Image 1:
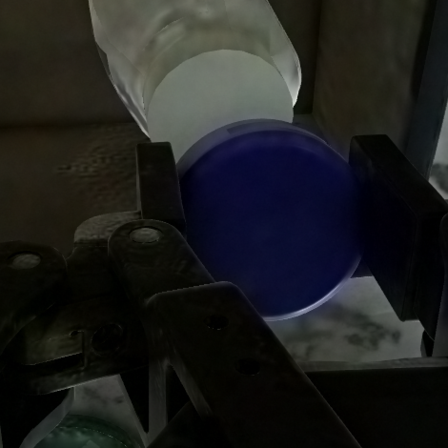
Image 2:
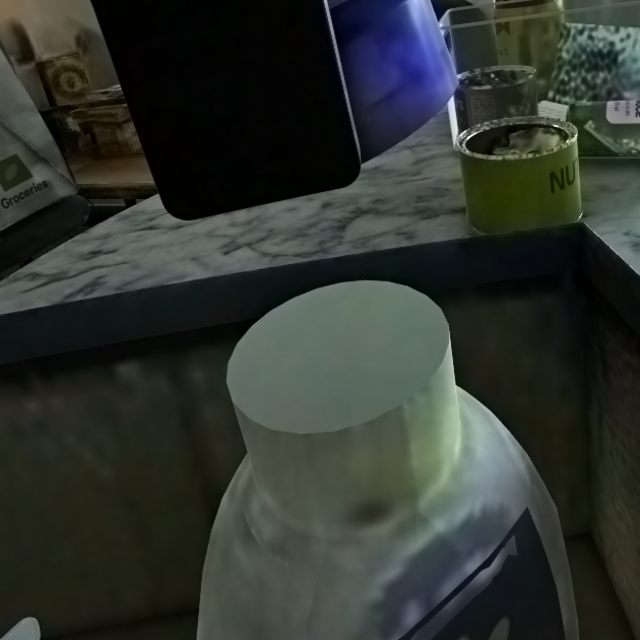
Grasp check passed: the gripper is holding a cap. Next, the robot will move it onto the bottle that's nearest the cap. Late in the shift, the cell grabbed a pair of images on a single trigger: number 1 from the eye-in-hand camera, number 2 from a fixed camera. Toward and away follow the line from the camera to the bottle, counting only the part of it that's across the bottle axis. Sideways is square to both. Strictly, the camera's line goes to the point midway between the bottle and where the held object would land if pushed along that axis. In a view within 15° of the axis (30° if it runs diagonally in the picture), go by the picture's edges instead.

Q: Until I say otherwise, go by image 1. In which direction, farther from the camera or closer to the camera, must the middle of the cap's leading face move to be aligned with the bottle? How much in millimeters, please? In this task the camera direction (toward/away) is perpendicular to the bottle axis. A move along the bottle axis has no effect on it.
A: 6.3 mm closer
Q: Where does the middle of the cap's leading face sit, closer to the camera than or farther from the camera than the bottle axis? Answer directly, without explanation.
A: farther
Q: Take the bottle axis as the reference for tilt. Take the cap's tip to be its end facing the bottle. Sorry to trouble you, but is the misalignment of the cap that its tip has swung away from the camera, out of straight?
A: Yes
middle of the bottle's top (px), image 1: (220, 118)
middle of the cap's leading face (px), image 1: (254, 207)
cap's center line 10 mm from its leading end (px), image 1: (263, 221)
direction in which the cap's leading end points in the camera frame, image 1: [0.00, -0.26, 0.97]
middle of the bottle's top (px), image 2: (338, 342)
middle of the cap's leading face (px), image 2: (335, 129)
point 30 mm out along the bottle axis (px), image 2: (301, 171)
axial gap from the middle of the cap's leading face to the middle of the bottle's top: 34.6 mm
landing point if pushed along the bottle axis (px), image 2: (373, 326)
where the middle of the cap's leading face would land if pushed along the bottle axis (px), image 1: (229, 139)
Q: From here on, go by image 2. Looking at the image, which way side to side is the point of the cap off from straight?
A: Right
